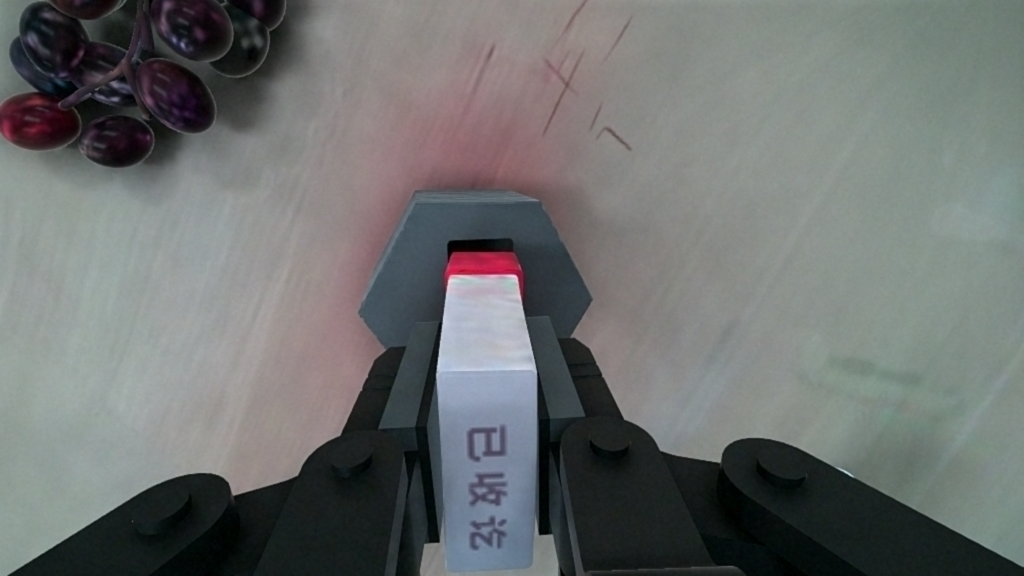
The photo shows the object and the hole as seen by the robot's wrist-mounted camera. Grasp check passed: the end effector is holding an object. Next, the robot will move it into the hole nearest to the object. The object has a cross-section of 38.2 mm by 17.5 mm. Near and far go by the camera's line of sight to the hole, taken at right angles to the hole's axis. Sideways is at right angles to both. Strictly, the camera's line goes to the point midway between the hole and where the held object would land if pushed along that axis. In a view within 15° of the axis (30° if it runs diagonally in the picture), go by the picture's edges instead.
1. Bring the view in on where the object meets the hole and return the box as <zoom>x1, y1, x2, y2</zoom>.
<zoom>360, 180, 730, 550</zoom>
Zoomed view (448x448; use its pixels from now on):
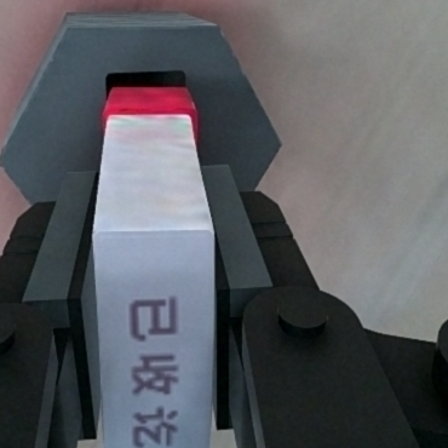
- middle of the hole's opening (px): (147, 153)
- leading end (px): (150, 168)
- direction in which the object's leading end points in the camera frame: [-0.07, -0.27, 0.96]
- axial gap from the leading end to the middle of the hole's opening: 5.0 mm
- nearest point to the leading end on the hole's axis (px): (150, 160)
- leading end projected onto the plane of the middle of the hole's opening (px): (147, 161)
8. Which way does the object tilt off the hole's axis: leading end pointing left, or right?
right
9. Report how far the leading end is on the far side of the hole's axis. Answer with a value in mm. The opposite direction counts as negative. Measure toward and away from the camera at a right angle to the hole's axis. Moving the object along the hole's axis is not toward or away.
1.8
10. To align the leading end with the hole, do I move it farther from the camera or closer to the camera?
closer
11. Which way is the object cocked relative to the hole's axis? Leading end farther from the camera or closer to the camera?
farther
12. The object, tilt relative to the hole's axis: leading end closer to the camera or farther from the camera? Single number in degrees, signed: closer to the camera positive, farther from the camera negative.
-3
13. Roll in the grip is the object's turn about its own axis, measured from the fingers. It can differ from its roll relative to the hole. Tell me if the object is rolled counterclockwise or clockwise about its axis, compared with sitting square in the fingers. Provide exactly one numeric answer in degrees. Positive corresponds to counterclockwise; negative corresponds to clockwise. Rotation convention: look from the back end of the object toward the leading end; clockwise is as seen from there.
-2
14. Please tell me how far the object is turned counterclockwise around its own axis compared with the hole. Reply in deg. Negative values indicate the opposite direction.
-1
